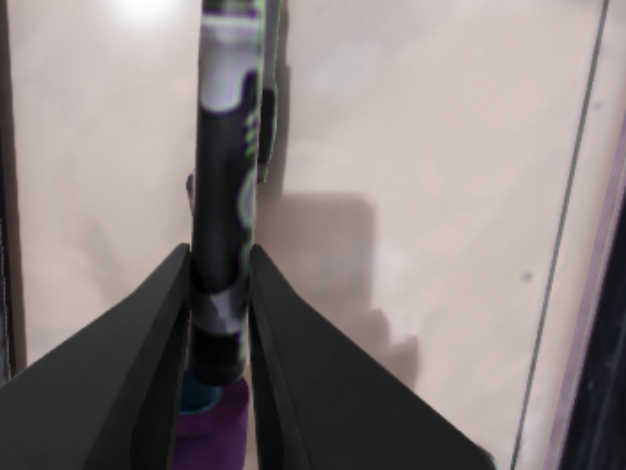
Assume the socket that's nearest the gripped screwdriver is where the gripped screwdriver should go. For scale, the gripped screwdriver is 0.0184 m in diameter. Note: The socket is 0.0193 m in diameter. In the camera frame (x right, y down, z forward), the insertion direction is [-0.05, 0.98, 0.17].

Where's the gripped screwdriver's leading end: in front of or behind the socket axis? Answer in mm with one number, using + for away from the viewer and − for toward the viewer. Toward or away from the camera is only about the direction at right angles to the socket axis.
-0.9

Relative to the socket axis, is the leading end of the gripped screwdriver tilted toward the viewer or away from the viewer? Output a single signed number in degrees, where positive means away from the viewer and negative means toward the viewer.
9

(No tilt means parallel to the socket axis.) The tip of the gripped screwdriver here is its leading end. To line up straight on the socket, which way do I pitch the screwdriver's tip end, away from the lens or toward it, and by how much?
Toward the lens, 9°
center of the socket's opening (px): [186, 388]
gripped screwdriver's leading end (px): [216, 366]
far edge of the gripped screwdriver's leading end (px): [216, 345]
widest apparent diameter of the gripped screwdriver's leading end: 61 px
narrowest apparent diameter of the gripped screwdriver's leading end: 45 px
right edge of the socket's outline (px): [218, 389]
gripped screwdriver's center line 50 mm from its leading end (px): [223, 211]
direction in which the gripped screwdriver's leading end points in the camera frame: [-0.05, 0.95, 0.32]
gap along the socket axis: 8.3 mm
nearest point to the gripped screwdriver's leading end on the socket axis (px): [187, 363]
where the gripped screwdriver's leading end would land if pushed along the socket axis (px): [215, 391]
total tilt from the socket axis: 9°
